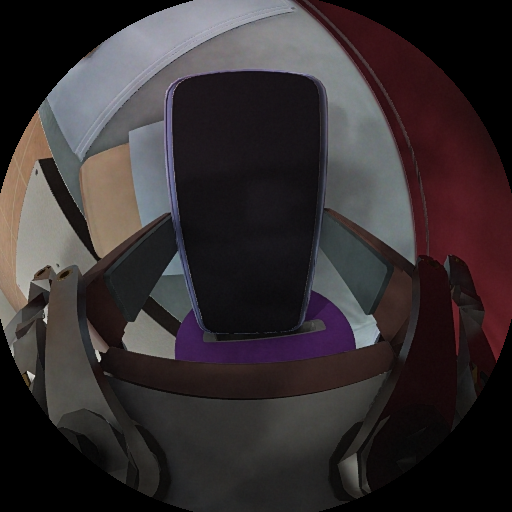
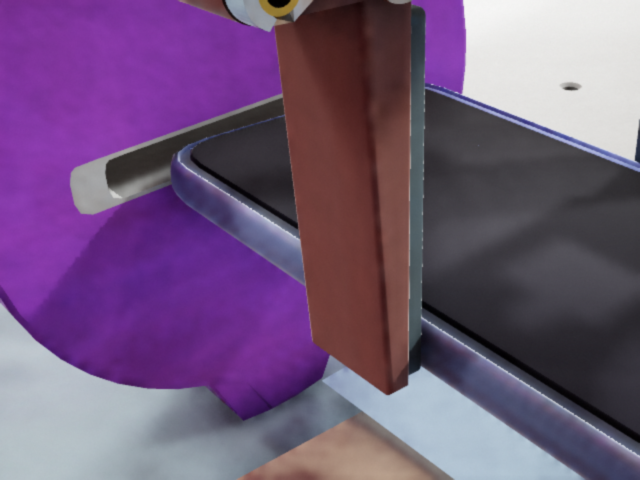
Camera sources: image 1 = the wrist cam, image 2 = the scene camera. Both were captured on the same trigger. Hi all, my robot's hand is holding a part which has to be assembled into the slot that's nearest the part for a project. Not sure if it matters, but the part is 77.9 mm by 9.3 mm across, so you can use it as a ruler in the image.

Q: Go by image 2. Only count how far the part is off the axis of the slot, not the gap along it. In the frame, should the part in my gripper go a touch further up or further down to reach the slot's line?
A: down
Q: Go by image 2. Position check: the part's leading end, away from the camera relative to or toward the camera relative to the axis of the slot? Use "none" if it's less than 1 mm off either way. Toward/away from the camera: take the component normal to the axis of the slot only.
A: Away
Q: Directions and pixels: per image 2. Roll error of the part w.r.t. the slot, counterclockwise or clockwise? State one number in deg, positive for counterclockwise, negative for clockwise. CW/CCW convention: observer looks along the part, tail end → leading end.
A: -3.2
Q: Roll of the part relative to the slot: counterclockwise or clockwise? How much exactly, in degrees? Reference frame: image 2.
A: Clockwise, 3.2°
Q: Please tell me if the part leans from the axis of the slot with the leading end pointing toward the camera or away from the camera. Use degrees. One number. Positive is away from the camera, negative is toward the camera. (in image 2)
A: 0.9
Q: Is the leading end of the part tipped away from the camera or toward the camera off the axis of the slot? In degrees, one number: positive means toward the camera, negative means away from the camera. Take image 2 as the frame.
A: -0.9
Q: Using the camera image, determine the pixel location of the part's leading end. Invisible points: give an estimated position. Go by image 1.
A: (251, 330)
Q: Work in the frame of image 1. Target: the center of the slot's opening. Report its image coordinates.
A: (265, 332)
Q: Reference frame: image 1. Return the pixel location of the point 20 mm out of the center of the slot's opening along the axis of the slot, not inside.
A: (266, 314)
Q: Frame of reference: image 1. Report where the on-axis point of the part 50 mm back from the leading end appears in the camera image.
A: (249, 276)
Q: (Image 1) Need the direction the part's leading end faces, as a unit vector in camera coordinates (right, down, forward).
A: [0.01, 0.88, 0.47]
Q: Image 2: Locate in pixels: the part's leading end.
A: (293, 125)
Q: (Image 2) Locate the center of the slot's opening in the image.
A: (256, 127)
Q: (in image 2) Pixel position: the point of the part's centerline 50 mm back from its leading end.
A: (434, 196)
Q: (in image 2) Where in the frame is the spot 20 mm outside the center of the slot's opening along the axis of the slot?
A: (307, 154)
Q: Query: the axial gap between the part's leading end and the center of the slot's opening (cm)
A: 0.04 cm
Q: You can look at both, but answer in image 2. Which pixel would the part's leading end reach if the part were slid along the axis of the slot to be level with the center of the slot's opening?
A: (292, 125)
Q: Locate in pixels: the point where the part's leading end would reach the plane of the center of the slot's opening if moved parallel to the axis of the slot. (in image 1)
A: (251, 330)
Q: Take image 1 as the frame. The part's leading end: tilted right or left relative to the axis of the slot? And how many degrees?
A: Left, 0.8°
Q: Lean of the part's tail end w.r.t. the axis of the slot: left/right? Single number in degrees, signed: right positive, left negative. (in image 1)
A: 0.8
